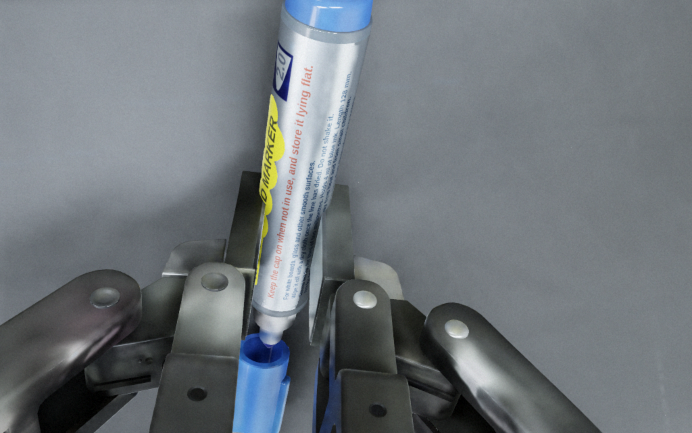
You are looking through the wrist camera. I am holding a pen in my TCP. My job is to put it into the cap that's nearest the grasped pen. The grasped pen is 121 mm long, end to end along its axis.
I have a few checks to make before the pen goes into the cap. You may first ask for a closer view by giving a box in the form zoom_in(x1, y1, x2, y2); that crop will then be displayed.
zoom_in(210, 270, 330, 390)
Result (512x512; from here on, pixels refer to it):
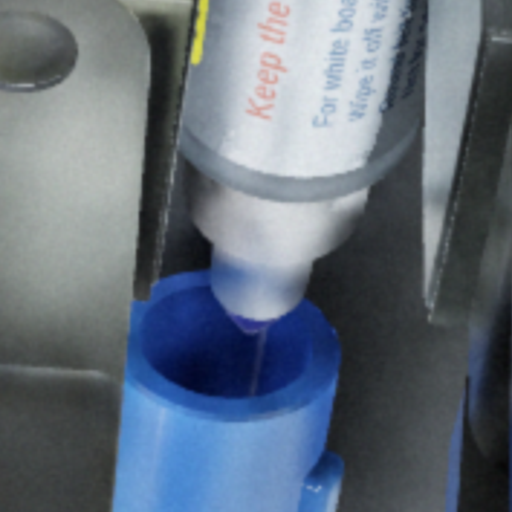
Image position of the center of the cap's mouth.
[225, 340]
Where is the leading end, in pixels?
[250, 326]
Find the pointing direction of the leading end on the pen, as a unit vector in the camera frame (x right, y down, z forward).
[-0.19, 0.71, 0.67]
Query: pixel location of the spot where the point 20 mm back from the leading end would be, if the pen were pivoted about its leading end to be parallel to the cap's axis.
[287, 106]
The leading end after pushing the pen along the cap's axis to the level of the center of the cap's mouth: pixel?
[247, 343]
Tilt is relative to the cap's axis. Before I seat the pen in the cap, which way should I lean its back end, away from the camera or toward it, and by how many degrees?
Away from the camera, by 18 degrees.
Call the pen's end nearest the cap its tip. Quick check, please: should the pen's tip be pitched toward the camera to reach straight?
Yes
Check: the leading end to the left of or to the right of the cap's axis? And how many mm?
1.6 mm right
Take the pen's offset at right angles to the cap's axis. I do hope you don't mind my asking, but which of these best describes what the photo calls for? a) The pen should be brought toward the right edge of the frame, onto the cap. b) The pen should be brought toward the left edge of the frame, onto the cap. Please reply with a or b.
b
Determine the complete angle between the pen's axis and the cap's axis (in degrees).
18
